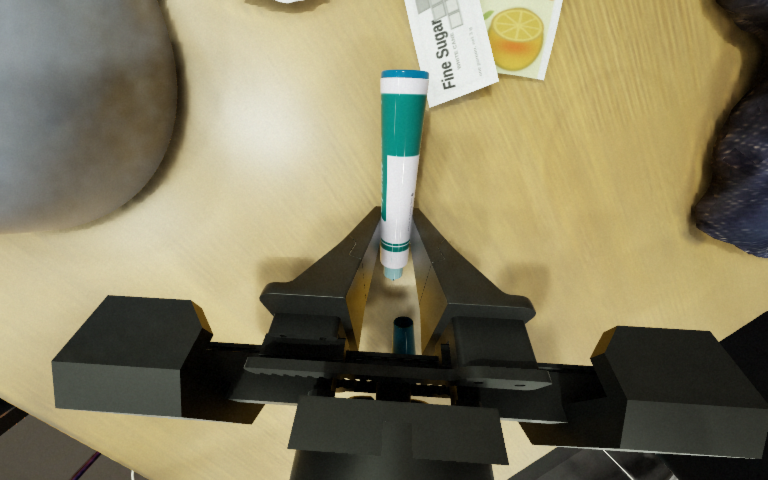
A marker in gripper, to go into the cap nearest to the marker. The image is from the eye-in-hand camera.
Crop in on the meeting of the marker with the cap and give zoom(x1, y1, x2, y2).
zoom(310, 190, 480, 360)
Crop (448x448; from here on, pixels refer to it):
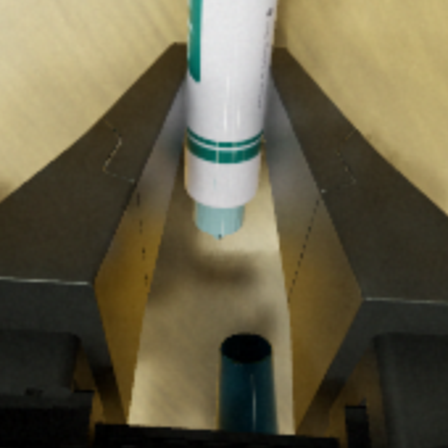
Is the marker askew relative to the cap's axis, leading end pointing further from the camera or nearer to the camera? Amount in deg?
Further, 15°
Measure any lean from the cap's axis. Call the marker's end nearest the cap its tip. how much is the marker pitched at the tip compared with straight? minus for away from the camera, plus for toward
-15°
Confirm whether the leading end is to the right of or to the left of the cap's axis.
Left
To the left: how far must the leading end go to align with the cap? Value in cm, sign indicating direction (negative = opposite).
-0.6
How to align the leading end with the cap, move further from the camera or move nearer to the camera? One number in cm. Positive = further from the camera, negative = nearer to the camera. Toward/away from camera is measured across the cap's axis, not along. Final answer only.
-0.2
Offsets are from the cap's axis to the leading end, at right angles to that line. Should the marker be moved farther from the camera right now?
No
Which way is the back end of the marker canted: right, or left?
It's canted right.
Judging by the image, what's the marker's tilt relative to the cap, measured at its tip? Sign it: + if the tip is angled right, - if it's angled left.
-4°
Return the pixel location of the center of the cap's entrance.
[245, 348]
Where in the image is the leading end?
[217, 237]
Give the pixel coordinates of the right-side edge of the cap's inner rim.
[270, 347]
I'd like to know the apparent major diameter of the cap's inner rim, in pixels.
48 px
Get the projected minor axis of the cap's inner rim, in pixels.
29 px
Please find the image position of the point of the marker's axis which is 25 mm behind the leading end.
[223, 151]
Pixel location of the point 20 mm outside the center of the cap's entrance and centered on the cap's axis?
[244, 277]
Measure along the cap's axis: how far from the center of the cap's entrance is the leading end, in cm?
3.0 cm
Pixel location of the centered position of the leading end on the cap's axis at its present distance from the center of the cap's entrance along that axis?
[243, 240]
